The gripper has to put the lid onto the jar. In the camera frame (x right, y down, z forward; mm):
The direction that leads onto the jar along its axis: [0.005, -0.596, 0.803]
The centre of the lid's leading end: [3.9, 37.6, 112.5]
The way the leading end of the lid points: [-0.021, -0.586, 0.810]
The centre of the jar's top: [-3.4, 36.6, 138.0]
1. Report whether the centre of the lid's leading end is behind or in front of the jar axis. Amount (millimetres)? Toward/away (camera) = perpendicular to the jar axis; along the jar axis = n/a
In front, 14.3 mm
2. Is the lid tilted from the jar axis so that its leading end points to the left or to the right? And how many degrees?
Left, 1.4°
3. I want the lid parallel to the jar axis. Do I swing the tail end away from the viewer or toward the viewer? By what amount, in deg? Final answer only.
Away, 0.7°
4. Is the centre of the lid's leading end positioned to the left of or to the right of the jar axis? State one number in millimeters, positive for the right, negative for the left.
7.4
